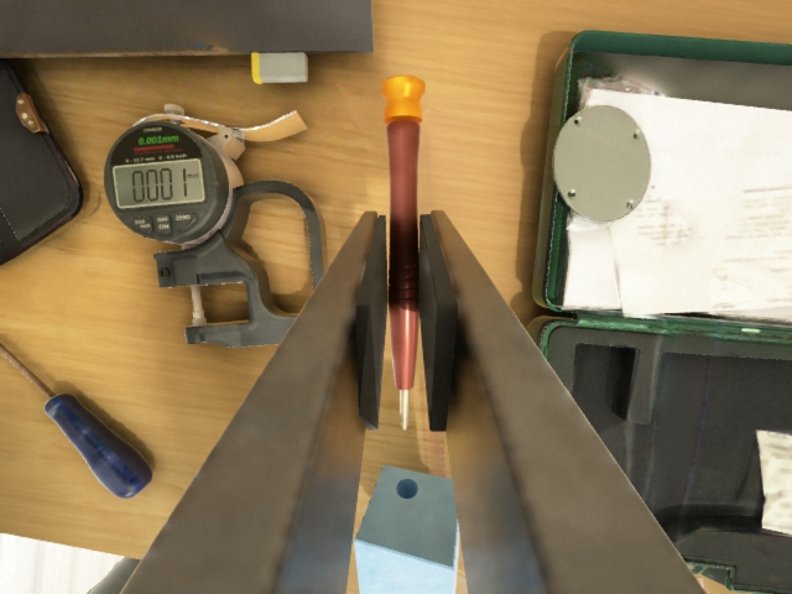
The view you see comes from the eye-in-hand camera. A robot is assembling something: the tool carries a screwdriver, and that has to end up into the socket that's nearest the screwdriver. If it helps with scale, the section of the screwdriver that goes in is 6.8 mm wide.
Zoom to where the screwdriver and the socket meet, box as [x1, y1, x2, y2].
[310, 300, 520, 510]
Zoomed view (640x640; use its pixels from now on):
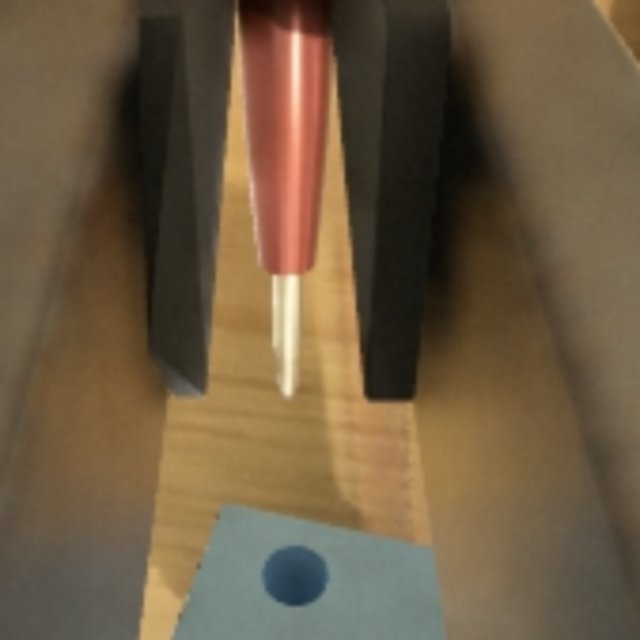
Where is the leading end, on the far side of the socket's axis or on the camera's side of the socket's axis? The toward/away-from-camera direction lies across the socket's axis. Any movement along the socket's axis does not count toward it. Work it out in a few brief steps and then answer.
Leading end at x=288, y=400, socket at x=295, y=575
Gap along the axis ≈ 31.5 mm
Pushed straight in, it lands at x=294, y=596
Its miss has a component of 21.7 px towards the camera
Scale that way ≈ 6.94 px/mm
Offset = 21.7 / 6.94 = 3.1 mm
Answer: camera's side
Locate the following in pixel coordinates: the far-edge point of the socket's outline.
x=294, y=545
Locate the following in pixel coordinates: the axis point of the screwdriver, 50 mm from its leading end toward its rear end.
x=286, y=4
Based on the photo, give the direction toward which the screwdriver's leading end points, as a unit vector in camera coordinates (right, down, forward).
[0.01, 0.96, 0.29]
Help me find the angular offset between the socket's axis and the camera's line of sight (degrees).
40°
